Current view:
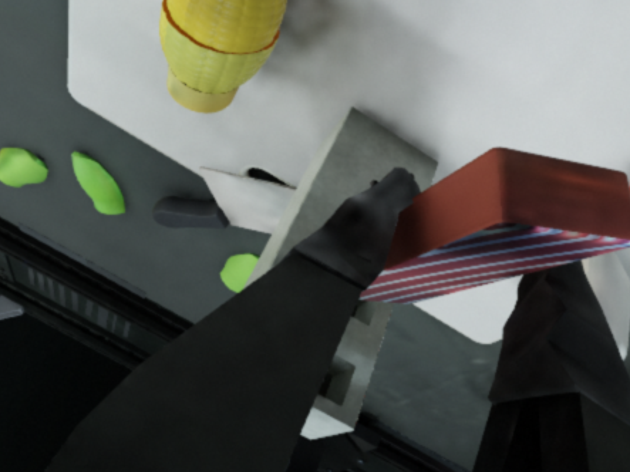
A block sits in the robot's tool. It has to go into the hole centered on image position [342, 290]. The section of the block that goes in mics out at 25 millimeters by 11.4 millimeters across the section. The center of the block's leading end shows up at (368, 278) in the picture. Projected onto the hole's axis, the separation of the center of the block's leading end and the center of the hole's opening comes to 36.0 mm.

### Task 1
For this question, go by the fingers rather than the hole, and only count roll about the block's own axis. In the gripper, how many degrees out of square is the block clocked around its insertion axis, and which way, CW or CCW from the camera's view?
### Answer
24° CCW
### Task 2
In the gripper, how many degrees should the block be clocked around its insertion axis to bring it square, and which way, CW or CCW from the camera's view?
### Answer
24° CW
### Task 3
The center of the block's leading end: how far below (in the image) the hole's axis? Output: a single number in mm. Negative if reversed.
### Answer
+8.8
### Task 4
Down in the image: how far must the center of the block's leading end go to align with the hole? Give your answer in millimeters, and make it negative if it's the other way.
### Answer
-8.8
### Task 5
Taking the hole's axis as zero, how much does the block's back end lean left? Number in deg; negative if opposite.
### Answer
+5
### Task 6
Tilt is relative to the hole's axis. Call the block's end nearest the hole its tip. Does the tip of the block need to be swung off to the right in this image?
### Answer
No.
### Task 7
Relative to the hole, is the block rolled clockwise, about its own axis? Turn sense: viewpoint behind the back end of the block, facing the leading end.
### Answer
No
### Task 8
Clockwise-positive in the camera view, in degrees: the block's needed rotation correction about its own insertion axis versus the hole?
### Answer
24°
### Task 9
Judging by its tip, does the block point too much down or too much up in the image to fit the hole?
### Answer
up
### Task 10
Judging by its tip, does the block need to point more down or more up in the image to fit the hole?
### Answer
down
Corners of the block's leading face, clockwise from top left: (324, 251), (410, 261), (411, 304), (321, 297)
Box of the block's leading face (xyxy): [321, 251, 411, 304]
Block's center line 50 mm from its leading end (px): (472, 235)
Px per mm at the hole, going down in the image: 3.0
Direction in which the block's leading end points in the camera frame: [-0.38, 0.38, 0.85]
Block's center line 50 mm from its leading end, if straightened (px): (487, 200)
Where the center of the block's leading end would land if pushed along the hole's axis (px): (314, 313)
